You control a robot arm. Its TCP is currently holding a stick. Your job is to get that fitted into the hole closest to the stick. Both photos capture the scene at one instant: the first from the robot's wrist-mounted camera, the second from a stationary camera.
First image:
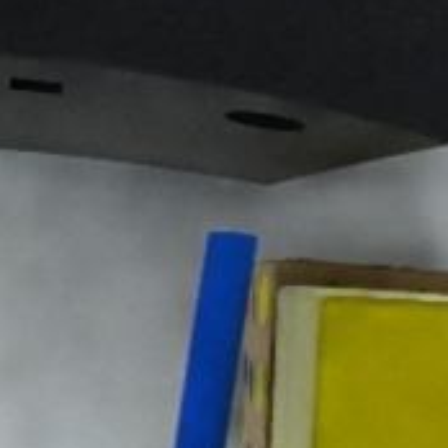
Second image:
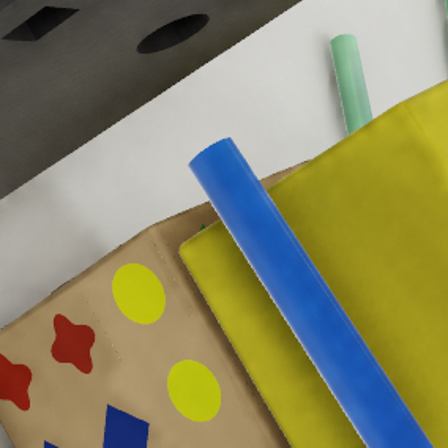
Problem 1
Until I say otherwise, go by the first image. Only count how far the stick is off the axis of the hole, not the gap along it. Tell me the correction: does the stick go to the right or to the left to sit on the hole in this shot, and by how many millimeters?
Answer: To the right, 2.2 millimeters

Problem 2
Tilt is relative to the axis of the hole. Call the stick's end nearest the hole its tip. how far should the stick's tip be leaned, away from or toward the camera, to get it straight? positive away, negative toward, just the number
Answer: -8°

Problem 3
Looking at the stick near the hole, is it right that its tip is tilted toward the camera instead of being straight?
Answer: No

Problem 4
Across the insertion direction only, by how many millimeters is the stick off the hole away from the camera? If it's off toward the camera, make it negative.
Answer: +2.1 mm
